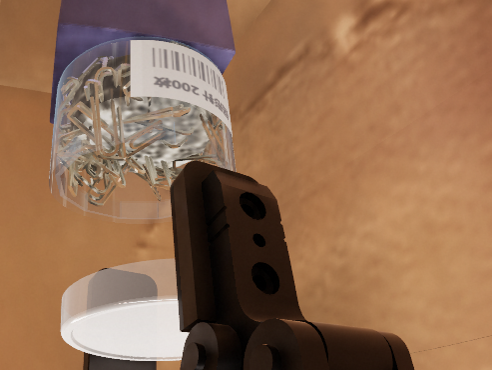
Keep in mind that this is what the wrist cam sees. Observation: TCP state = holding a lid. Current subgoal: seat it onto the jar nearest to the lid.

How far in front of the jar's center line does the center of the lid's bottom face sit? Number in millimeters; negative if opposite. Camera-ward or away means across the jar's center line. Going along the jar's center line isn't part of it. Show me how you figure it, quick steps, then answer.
Leading end at (171, 304), jar at (143, 186)
Gap along the axis ≈ 34.8 mm
Pushed straight on, it lands at (167, 185)
Its miss has a component of 0.5 px toward the viewer
Scale that way ≈ 1.57 px/mm
Offset = 0.5 / 1.57 = 0.3 mm
=> 0.3

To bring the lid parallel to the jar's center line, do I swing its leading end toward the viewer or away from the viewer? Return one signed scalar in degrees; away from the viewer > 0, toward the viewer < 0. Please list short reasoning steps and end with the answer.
Leading end at (171, 304)
10 mm back along its center line: (173, 341)
If it were straight, that would be at (172, 342)
The difference has a component of 0.6 px toward the viewer
At about 0.52 px/mm, that's 0.6 / 0.52 = 1.2 mm
Its back end leans asin(1.2 / 10) = 7° that way, so its leading end points away from the viewer
=> -7

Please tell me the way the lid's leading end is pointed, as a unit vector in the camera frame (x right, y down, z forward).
[-0.04, -0.90, 0.43]

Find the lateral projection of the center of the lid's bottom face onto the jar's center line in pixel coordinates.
(145, 305)
